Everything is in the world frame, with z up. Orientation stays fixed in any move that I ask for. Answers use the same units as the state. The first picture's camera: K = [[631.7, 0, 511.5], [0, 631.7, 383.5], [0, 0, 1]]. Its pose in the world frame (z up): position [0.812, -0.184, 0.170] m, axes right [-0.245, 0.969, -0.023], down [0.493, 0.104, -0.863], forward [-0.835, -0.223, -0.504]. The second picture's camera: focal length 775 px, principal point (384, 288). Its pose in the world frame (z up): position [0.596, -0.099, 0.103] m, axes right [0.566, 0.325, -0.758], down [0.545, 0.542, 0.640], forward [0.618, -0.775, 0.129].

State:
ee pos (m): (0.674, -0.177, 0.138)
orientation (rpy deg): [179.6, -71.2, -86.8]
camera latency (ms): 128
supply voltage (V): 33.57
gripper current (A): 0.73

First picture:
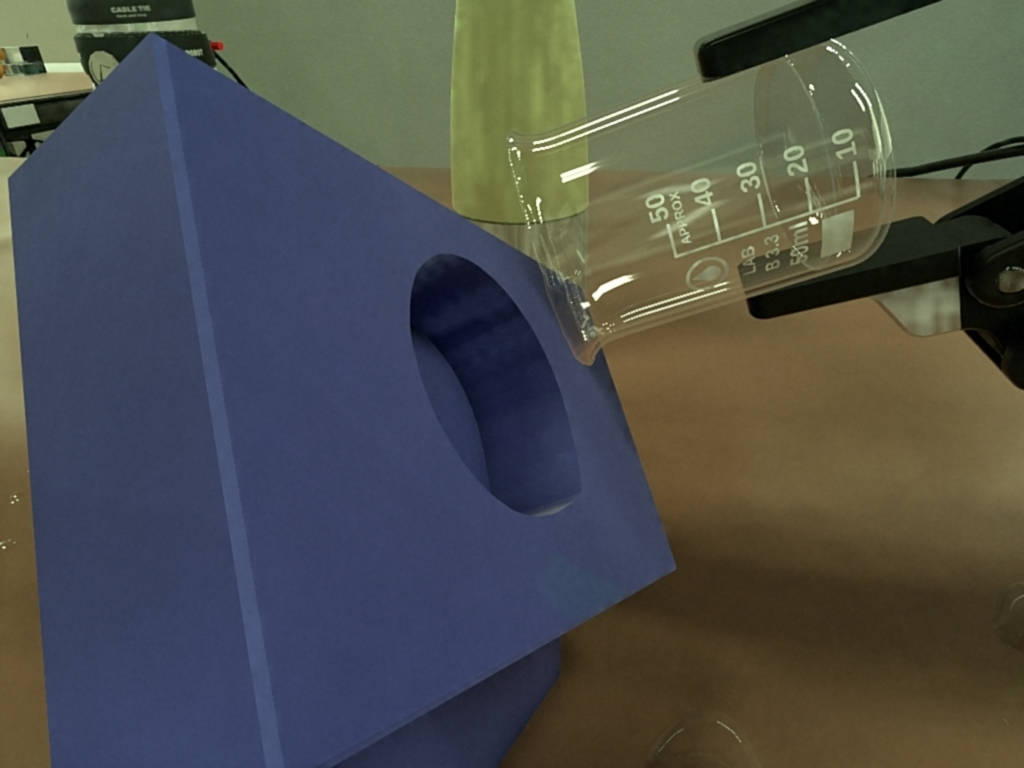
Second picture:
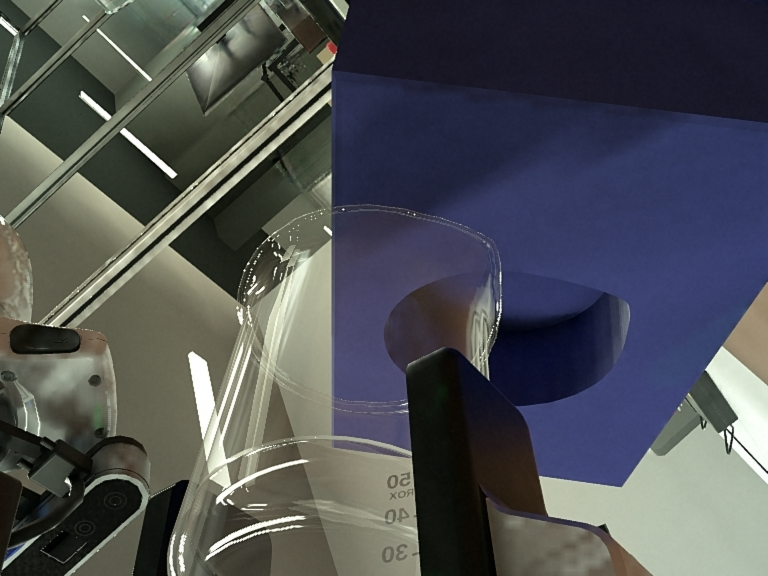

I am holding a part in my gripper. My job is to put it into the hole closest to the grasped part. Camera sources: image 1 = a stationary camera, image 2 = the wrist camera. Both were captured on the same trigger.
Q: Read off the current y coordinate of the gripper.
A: -0.177 m
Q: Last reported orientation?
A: [179.6, -71.2, -86.8]
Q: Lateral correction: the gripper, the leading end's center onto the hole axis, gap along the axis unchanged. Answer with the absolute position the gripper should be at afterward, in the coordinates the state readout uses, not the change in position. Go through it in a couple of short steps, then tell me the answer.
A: Now at (0.674, -0.177, 0.138)
Move by (0.031, 0.007, -0.009)
x: 0.674 + 0.031 = 0.705
y: -0.177 + 0.007 = -0.170
z: 0.138 - 0.009 = 0.129
So: (0.705, -0.170, 0.129)
